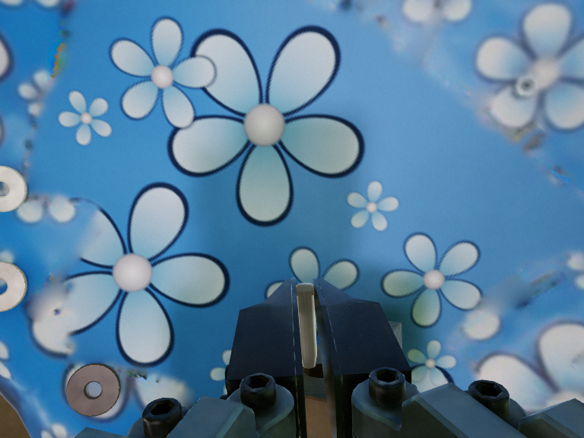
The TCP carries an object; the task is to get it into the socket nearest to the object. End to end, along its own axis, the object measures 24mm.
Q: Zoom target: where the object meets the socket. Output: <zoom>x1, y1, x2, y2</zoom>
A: <zoom>240, 260, 410, 430</zoom>
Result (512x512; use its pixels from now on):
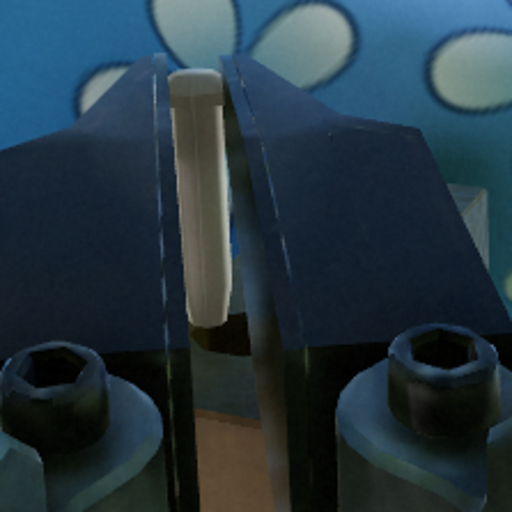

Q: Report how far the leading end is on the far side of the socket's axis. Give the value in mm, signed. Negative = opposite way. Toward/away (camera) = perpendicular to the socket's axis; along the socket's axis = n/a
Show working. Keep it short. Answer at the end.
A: Leading end at (208, 320), socket at (244, 333)
Gap along the axis ≈ 0.1 mm
Pushed straight in, it lands at (208, 322)
Its miss has a component of 12.6 px to the far side
Scale that way ≈ 4.34 px/mm
Offset = 12.6 / 4.34 = 2.9 mm
=> 2.9

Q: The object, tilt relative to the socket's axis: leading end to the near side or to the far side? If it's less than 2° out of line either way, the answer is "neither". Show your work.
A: If it were straight, the object would be seen about 68° from end-on
It's seen about 68° from end-on
Its rear end leans 68 - 68 = 0°
=> neither
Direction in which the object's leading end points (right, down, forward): [0.06, 1.00, 0.07]
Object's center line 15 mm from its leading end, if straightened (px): (201, 164)
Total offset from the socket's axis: 4.4 mm
